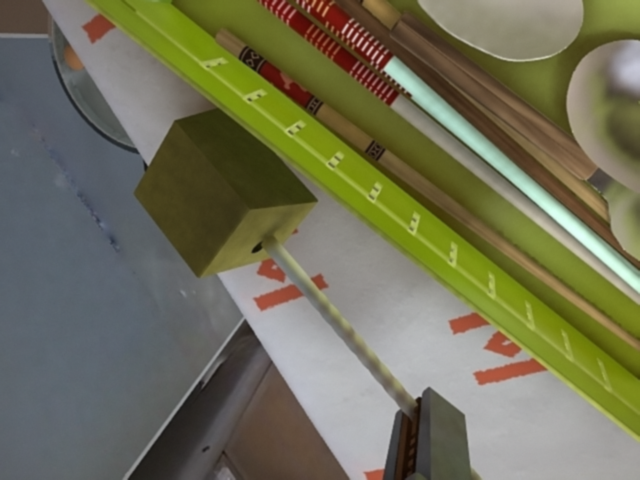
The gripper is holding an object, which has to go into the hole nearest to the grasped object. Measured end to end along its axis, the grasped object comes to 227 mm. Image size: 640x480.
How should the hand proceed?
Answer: Shift the object 4.0 mm to the left and 5.1 mm away from the viewer. Then guide it straight in.
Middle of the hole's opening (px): [259, 247]
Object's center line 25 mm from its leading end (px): [308, 289]
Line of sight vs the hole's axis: 71 degrees
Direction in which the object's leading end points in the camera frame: [-0.64, -0.72, 0.25]
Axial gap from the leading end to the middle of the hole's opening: 1.4 mm
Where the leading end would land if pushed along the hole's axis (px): [264, 237]
